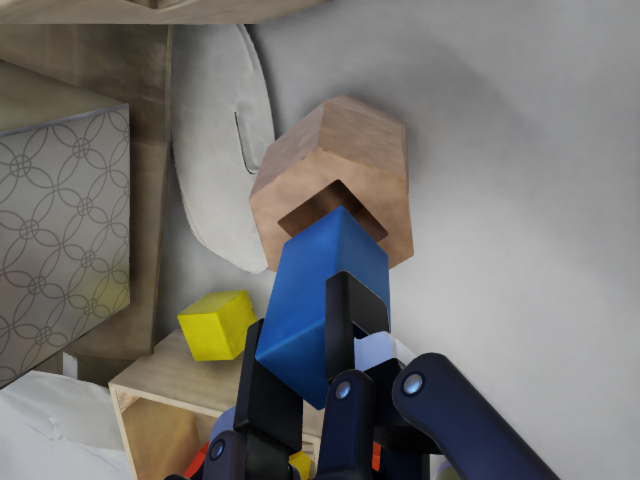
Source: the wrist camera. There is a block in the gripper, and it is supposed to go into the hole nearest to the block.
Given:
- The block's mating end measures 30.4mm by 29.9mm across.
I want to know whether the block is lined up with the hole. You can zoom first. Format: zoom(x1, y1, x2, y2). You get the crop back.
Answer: zoom(190, 120, 450, 380)
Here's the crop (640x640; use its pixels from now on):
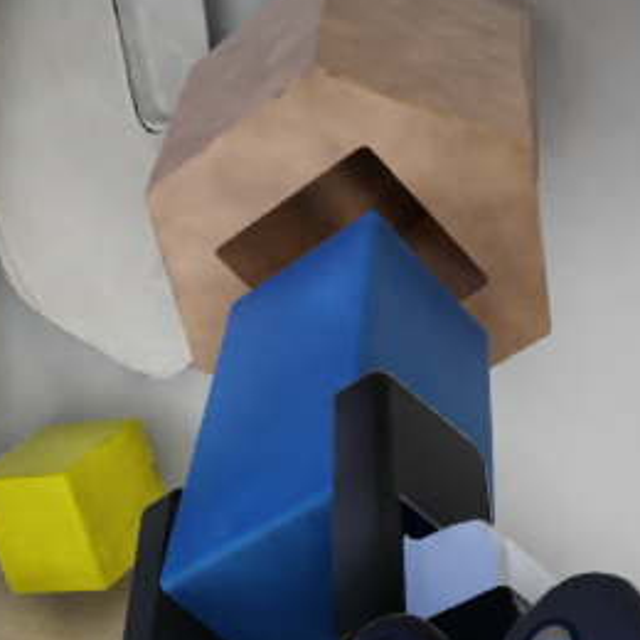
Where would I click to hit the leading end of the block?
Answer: (360, 319)
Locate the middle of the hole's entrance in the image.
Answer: (352, 267)
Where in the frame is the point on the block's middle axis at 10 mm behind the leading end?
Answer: (356, 357)
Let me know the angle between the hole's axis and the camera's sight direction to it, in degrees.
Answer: 33
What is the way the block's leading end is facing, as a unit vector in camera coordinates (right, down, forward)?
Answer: [0.08, -0.57, 0.82]
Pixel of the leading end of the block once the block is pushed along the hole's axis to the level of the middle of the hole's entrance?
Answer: (360, 314)
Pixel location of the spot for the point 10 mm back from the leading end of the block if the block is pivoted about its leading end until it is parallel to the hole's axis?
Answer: (357, 357)
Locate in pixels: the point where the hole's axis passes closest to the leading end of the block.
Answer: (351, 271)
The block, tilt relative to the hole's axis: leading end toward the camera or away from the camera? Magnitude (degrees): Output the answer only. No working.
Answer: 1 degree toward
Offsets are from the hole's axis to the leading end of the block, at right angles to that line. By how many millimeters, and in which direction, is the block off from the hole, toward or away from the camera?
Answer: 9 mm away from the camera
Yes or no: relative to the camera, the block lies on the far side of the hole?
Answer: Yes
